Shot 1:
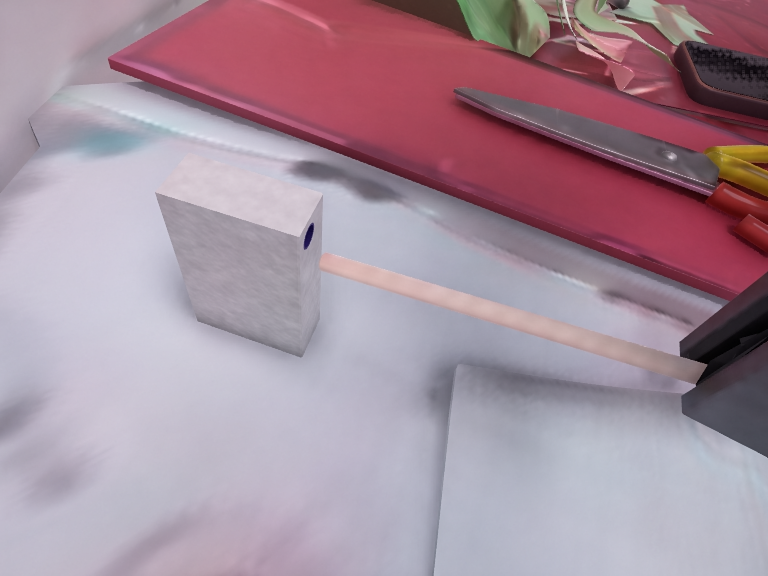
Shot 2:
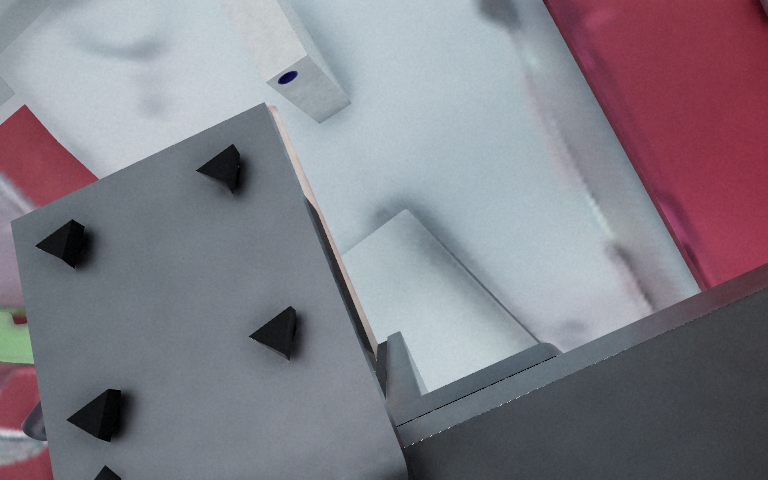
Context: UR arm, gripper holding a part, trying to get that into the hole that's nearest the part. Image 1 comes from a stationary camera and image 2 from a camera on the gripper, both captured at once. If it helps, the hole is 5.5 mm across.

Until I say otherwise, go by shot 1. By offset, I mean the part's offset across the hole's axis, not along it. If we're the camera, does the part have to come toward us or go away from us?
away from us

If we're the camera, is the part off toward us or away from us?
toward us

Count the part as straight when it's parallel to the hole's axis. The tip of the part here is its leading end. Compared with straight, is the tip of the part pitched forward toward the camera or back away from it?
The tip is pitched back away from the camera.

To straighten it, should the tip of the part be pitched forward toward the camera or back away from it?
The tip should be pitched forward toward the camera.

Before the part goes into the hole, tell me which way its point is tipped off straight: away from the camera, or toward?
Away

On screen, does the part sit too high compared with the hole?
No

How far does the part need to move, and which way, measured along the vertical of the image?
4.4 mm toward the top

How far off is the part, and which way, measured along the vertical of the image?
4.4 mm toward the bottom
